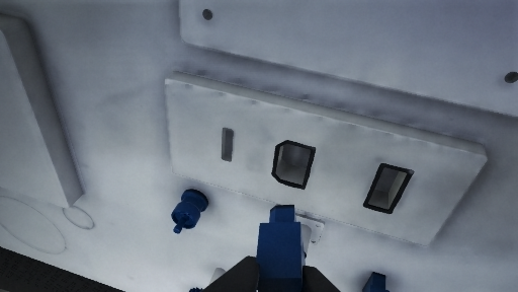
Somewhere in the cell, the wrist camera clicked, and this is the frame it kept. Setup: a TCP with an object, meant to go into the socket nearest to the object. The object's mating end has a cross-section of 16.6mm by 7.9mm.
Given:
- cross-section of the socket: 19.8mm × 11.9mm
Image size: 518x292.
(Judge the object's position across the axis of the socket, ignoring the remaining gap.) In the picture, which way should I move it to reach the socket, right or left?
left
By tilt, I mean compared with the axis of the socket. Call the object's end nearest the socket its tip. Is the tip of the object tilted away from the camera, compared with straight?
Yes
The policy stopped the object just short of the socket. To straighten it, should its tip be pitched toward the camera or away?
Its tip should be pitched toward the camera.
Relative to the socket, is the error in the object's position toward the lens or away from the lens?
Toward the lens
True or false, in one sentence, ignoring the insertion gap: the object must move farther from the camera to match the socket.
True, it must move farther from the camera.
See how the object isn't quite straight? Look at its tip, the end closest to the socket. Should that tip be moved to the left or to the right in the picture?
Right
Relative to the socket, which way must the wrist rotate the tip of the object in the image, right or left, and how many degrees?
Right, 11 degrees
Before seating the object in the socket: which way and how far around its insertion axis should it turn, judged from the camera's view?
clockwise 15°
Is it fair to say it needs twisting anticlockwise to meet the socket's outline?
No
